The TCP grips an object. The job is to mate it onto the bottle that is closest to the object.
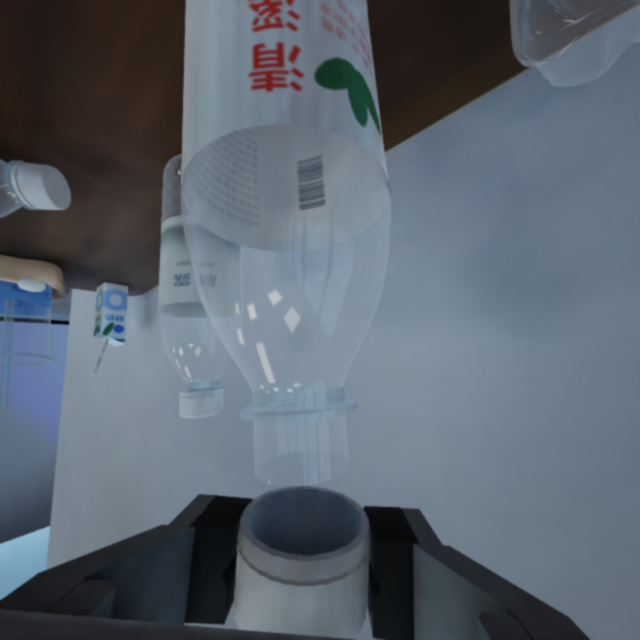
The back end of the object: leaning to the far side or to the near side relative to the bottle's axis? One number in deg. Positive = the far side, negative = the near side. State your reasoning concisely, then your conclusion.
Leading end at [305, 514]
10 mm back along its center line: [303, 560]
If it were straight, that would be at [307, 561]
The difference has a component of 0.6 px to the far side
At about 3.01 px/mm, that's 0.6 / 3.01 = 0.2 mm
Its back end leans asin(0.2 / 10) = 1° that way, so its leading end points to the near side
So: 1
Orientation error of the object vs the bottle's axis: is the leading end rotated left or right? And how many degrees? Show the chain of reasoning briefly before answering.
Leading end at [305, 514]
10 mm back along its center line: [303, 560]
If it were straight, that would be at [307, 561]
The difference has a component of 4.8 px left
At about 4.23 px/mm, that's 4.8 / 4.23 = 1.1 mm
Its back end leans asin(1.1 / 10) = 6° that way, so its leading end points right
So: right, 6 deg
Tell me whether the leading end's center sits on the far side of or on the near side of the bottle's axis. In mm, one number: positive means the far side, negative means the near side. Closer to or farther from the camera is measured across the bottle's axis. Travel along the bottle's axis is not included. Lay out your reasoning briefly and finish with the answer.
Leading end at [305, 514], bottle at [300, 411]
Gap along the axis ≈ 23.0 mm
Pushed straight on, it lands at [300, 416]
Its miss has a component of 5.0 px to the near side
Scale that way ≈ 0.63 px/mm
Offset = 5.0 / 0.63 = 7.9 mm
So: -7.9
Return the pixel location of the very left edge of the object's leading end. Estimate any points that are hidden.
[240, 514]
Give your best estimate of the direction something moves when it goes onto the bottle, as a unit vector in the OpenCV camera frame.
[-0.07, -0.98, 0.17]
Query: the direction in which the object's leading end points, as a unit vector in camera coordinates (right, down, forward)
[0.05, -0.99, 0.16]
